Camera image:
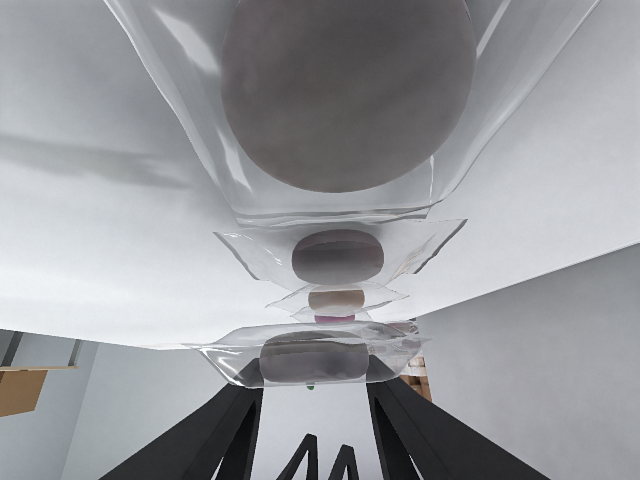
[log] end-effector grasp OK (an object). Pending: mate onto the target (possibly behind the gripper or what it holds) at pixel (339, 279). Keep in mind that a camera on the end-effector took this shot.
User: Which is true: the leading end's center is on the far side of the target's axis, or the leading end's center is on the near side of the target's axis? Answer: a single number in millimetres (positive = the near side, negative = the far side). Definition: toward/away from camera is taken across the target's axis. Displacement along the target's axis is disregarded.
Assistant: 1
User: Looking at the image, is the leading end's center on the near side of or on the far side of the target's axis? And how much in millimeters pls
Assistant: 1 mm to the near side
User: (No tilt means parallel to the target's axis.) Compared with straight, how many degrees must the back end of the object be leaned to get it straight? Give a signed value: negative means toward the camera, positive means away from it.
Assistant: +4°
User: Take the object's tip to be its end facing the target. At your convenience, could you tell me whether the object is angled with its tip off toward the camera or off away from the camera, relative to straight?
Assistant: Away
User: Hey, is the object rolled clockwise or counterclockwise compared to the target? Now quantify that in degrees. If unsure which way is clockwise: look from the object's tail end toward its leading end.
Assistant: 1° clockwise
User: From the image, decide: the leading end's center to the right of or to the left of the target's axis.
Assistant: Left
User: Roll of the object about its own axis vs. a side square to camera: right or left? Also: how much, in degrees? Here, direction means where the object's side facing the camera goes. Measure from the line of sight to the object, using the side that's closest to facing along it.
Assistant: 2° left
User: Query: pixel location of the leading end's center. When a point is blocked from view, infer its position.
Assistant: (313, 333)
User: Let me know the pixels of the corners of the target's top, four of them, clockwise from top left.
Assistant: (275, 263), (409, 256), (382, 290), (291, 295)
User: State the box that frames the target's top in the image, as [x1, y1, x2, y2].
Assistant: [275, 256, 409, 295]
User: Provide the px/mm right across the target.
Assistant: 2.3
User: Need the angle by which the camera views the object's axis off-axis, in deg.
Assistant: 80
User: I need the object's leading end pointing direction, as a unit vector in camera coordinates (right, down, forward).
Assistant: [-0.04, -0.87, 0.48]
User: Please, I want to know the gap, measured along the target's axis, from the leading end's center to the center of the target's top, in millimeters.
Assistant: 22
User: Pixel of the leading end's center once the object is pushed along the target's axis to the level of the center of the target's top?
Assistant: (311, 280)
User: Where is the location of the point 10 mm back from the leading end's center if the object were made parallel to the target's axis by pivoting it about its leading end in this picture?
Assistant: (314, 360)
